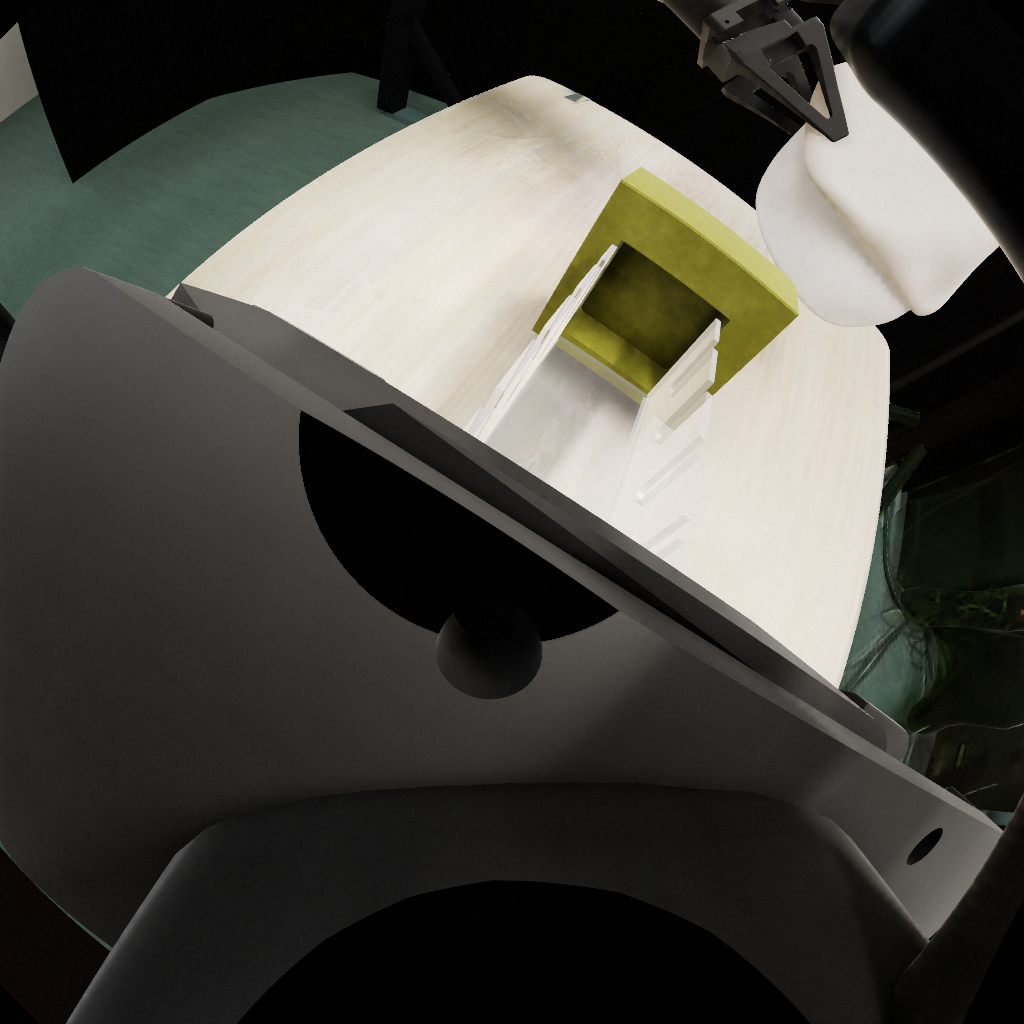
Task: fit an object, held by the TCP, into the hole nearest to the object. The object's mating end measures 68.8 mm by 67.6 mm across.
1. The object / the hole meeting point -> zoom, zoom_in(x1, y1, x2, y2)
zoom_in(420, 40, 860, 480)
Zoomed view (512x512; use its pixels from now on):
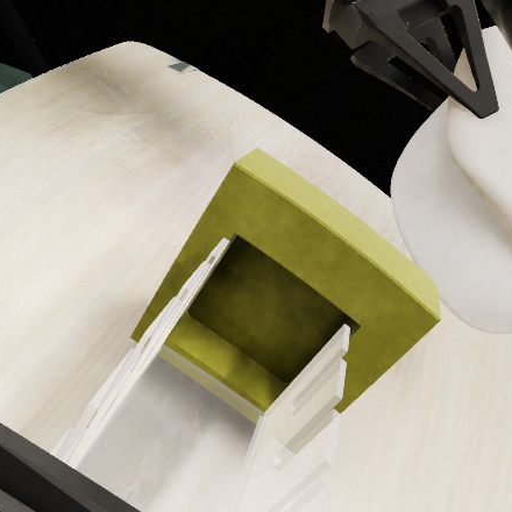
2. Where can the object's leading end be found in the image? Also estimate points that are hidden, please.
(248, 333)
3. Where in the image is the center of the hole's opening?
(258, 330)
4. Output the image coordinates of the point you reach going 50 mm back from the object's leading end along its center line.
(223, 385)
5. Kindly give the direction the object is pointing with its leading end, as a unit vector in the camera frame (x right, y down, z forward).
[0.39, -0.71, 0.59]
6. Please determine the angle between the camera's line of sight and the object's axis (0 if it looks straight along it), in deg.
27°
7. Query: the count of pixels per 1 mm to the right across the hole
2.1
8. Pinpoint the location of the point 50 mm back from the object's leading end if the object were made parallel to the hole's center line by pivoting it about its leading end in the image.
(217, 389)
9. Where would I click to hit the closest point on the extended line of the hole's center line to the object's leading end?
(255, 335)
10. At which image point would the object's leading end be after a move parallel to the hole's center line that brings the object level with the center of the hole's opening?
(251, 328)
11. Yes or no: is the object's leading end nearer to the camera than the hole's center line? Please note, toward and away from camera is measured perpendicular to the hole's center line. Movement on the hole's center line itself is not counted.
no
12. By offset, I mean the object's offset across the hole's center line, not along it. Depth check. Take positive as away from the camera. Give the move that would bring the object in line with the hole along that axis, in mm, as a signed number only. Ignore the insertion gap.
-1
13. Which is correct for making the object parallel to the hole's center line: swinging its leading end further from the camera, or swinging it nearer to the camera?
nearer
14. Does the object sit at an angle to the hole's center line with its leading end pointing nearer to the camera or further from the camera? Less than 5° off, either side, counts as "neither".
neither
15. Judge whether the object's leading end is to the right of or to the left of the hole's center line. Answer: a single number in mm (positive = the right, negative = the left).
-3
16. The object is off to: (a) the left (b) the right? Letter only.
a
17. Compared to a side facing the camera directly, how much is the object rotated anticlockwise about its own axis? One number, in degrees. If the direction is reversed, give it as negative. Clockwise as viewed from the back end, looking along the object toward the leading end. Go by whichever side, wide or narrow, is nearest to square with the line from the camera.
-11
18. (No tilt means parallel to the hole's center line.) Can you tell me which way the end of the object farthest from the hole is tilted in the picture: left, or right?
Right
